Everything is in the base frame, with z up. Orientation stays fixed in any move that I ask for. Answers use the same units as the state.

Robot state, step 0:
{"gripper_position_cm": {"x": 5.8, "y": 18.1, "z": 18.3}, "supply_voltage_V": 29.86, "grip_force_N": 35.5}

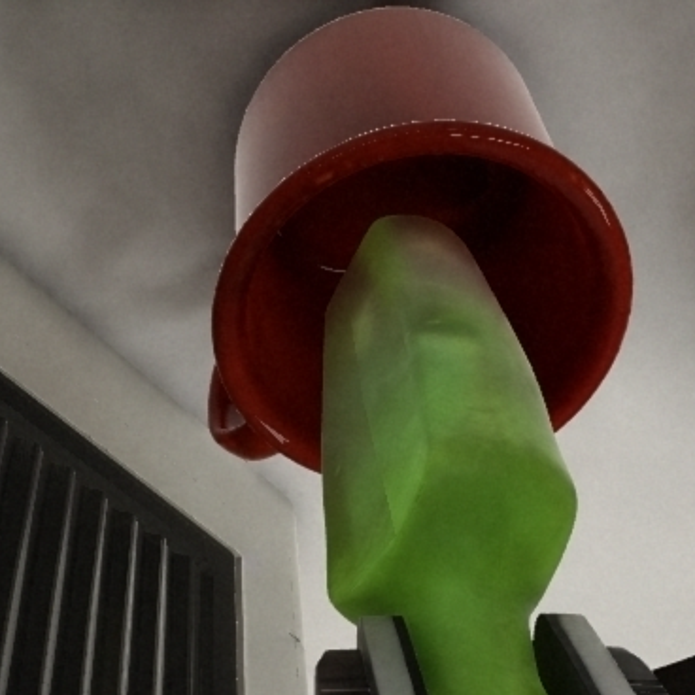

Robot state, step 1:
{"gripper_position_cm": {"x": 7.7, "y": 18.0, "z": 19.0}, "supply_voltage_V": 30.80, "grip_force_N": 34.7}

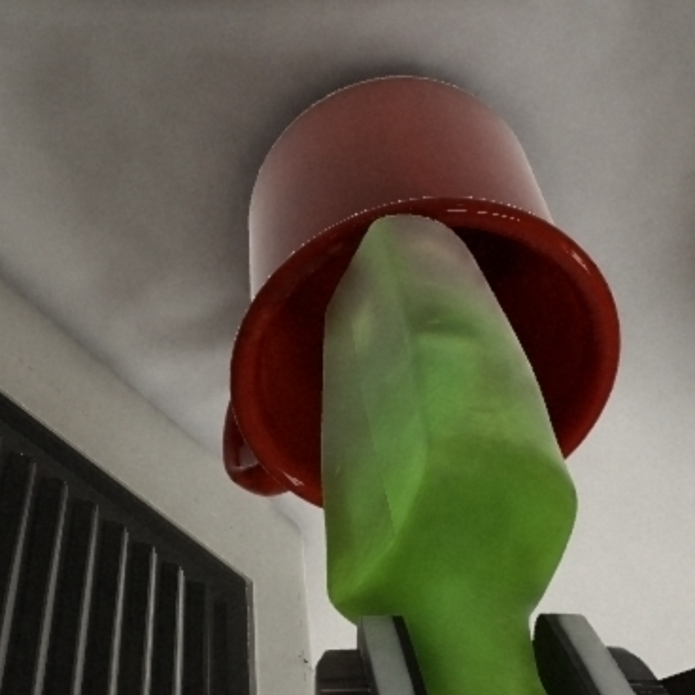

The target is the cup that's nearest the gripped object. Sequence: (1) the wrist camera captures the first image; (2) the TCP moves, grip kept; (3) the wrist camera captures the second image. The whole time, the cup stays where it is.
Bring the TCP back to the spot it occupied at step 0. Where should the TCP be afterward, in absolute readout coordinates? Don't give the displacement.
{"x": 5.8, "y": 18.1, "z": 18.3}
